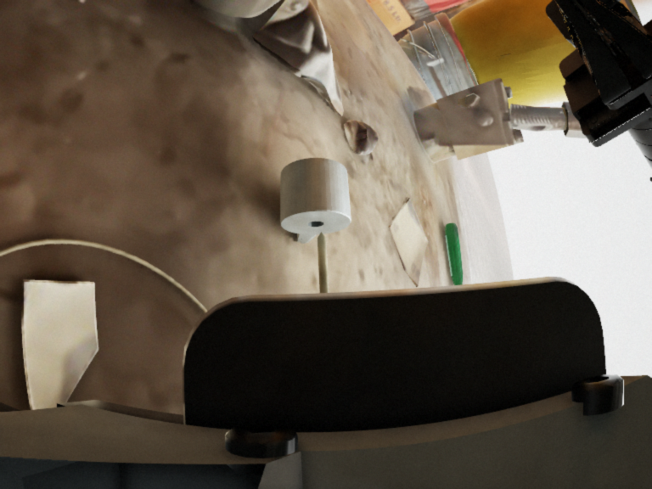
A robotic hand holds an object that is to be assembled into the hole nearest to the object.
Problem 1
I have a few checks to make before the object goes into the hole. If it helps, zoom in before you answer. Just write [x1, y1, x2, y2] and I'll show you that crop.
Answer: [260, 210, 360, 310]
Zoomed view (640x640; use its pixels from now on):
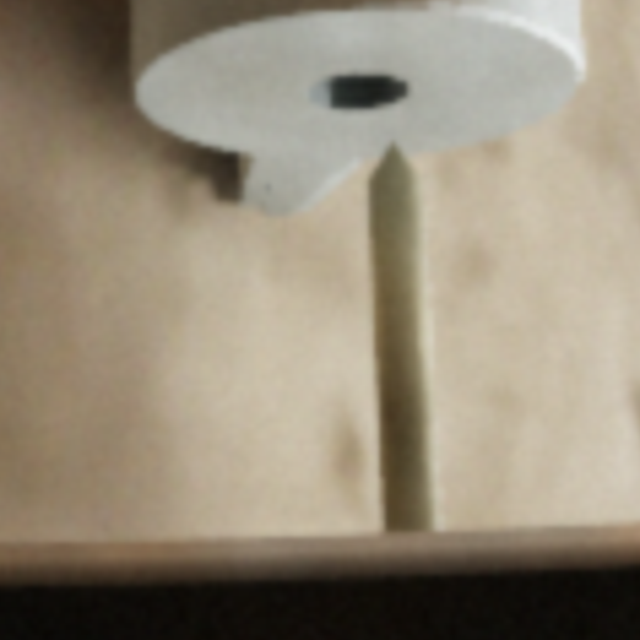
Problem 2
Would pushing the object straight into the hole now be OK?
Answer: No. Move the object 2.3 mm left. Then slide it straight in.
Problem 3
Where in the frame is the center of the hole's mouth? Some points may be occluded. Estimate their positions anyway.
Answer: (358, 92)
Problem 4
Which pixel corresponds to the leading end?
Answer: (393, 140)
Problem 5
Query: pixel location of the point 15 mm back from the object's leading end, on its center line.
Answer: (403, 353)
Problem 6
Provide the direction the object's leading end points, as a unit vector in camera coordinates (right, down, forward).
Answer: [-0.05, -0.96, 0.29]
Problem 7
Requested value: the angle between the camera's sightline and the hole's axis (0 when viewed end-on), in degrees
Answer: 70
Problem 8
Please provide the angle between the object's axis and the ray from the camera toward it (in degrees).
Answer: 71
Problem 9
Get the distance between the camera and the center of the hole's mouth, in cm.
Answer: 14.4 cm
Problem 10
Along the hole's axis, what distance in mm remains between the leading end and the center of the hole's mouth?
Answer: 3.6 mm
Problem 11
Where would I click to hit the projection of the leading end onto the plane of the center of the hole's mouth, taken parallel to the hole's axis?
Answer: (391, 91)
